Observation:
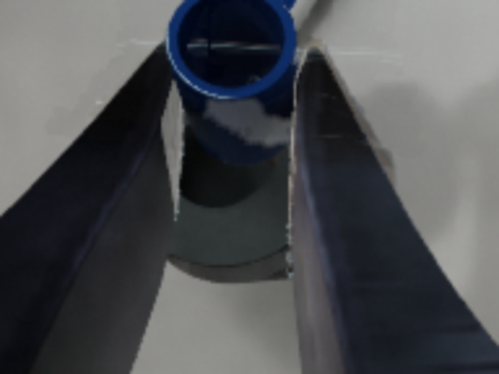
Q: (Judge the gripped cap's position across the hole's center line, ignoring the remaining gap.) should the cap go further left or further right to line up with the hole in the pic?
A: further left
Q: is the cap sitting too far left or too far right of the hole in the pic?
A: too far right
